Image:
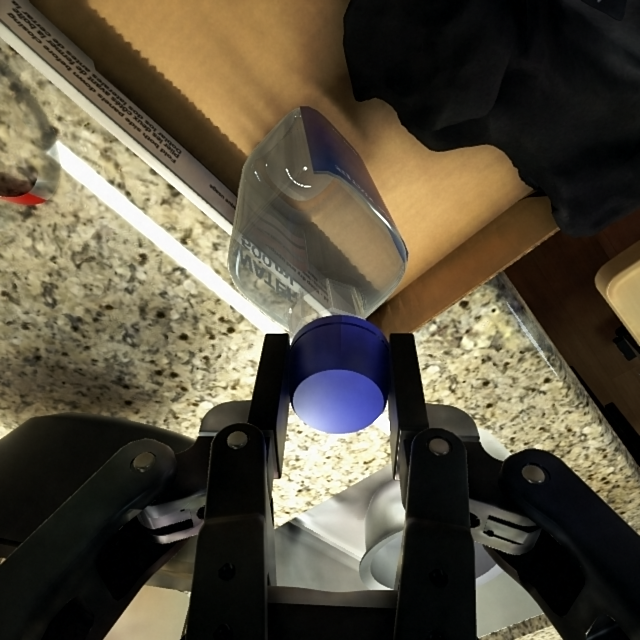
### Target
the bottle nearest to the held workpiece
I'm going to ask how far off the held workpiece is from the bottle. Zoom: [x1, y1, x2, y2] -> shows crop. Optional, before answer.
[240, 250, 440, 450]
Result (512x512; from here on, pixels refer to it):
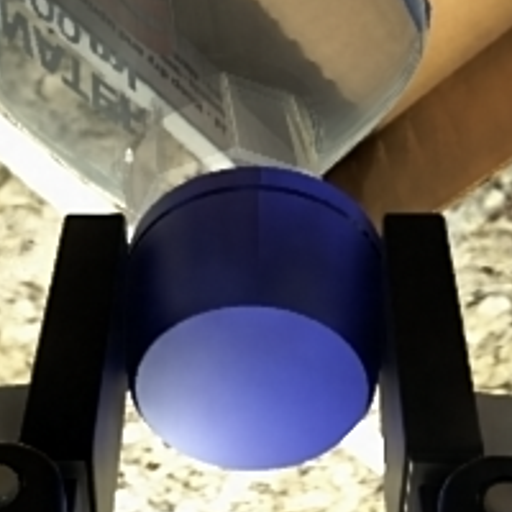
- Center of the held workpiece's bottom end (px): [254, 266]
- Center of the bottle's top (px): [231, 234]
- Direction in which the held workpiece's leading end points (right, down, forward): [0.06, -0.58, 0.81]
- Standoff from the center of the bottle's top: 4.3 mm
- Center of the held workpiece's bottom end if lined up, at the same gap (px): [234, 256]
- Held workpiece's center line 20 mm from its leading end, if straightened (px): [275, 385]
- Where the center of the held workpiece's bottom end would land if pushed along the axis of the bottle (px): [251, 244]
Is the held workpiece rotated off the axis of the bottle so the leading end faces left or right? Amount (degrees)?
Right, 8°
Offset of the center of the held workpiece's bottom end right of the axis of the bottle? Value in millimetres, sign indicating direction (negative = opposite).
2.2
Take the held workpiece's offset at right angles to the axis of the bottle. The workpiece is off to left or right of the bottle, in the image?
Right
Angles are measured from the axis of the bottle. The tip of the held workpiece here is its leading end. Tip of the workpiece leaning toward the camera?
No
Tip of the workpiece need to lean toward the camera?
Yes
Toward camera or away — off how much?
2.2 mm away from the camera.
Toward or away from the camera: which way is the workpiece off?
Away from the camera
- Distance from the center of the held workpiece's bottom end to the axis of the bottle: 3.1 mm
